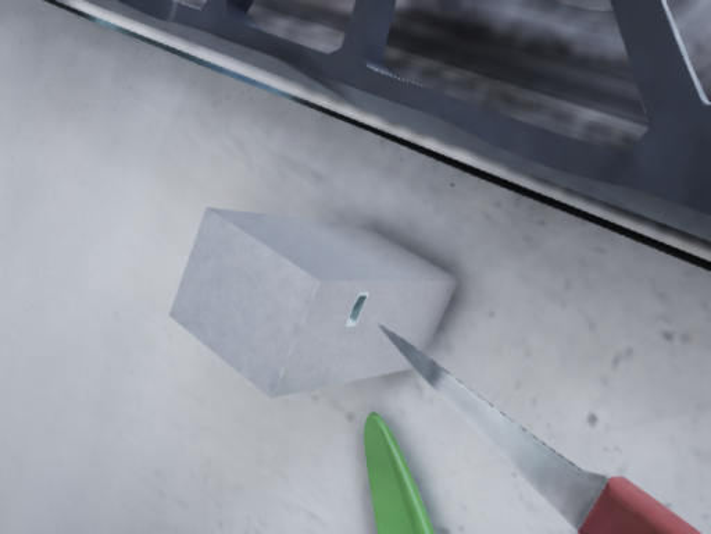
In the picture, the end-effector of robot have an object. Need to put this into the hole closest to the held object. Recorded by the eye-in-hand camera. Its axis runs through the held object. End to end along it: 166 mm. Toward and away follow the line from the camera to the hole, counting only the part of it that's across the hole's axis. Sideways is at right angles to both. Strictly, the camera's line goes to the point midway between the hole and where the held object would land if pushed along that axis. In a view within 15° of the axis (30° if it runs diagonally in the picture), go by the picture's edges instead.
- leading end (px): [377, 323]
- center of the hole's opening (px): [356, 309]
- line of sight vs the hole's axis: 61°
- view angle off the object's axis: 43°
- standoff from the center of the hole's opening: 7.6 mm
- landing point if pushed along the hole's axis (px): [357, 310]
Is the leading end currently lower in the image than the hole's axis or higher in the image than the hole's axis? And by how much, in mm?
0.1 mm lower
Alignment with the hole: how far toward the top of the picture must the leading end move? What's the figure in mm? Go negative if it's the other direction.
0.1
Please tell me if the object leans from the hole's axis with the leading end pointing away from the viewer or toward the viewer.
away
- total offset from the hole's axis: 0.3 mm
